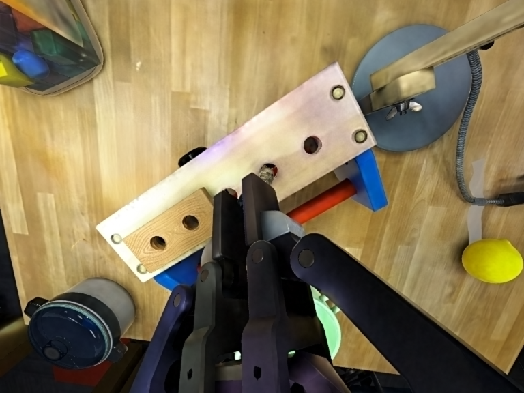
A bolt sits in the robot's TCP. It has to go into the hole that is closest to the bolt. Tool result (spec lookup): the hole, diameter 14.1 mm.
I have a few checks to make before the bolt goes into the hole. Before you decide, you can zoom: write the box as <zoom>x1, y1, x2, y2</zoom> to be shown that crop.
<zoom>220, 110, 320, 210</zoom>
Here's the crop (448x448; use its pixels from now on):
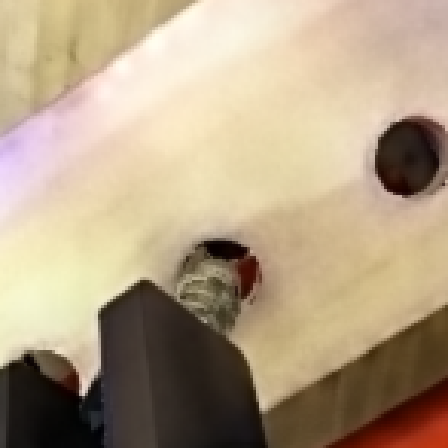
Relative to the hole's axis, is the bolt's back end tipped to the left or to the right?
left
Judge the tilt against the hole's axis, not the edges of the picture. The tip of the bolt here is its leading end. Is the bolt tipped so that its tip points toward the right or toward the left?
Its tip points toward the right.
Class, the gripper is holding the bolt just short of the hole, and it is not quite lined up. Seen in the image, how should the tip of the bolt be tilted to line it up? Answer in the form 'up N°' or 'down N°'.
down 17°
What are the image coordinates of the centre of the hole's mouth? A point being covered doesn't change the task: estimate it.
(221, 277)
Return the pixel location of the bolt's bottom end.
(217, 278)
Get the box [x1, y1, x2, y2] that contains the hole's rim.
[183, 239, 258, 315]
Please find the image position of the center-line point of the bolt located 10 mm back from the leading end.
(207, 300)
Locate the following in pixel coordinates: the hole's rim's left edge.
(182, 277)
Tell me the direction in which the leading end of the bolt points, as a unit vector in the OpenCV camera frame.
[0.21, -0.49, 0.85]
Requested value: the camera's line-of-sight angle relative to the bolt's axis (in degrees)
25°
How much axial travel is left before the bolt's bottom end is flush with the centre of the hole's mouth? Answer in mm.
Unclear when looking along the axis: about 0 to 17 mm. A look from the side would settle it.
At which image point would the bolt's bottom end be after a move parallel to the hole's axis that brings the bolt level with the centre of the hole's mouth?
(217, 276)
